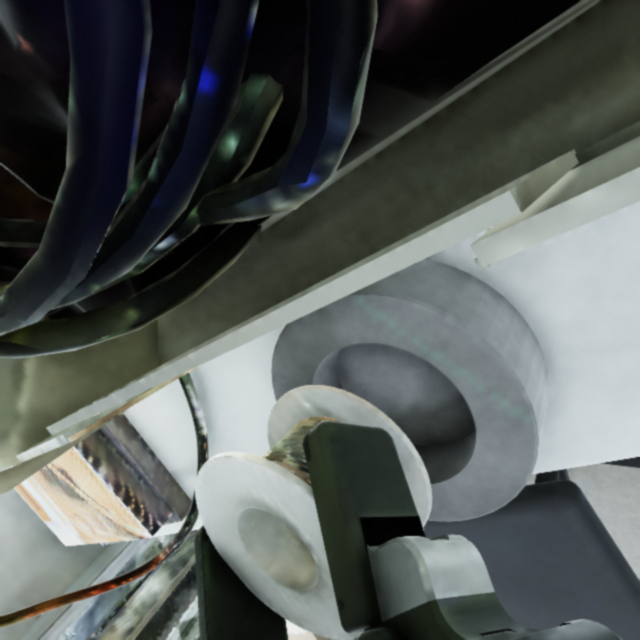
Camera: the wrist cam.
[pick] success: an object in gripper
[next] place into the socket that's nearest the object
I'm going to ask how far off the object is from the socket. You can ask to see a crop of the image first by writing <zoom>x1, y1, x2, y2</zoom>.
<zoom>240, 310, 560, 630</zoom>
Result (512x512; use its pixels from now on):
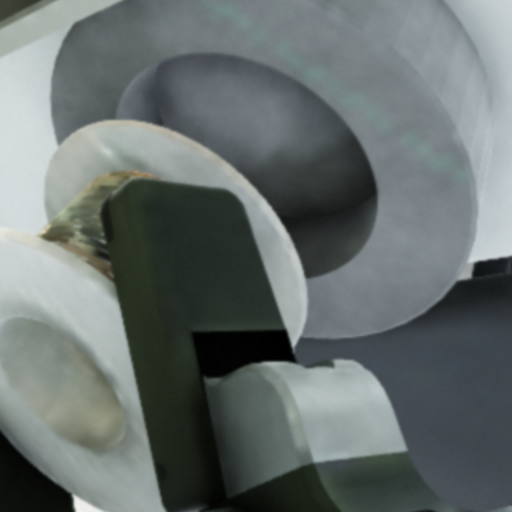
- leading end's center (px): (166, 248)
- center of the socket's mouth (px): (235, 172)
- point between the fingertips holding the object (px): (63, 260)
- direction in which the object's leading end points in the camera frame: [0.54, -0.40, 0.74]
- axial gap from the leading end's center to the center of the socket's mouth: 20.1 mm
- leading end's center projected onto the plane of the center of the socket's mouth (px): (211, 176)
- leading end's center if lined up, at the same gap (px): (192, 246)
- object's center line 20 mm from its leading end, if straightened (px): (110, 338)
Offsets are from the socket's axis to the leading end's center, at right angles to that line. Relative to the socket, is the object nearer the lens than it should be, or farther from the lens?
Farther
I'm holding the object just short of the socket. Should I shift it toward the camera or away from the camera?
I should shift it toward the camera.
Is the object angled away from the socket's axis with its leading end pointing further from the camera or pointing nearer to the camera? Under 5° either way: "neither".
neither
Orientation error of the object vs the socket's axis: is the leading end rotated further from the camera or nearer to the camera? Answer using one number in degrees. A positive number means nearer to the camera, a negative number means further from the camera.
-0.5
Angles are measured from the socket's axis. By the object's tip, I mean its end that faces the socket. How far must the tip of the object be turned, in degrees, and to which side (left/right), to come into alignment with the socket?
5.6 degrees, left
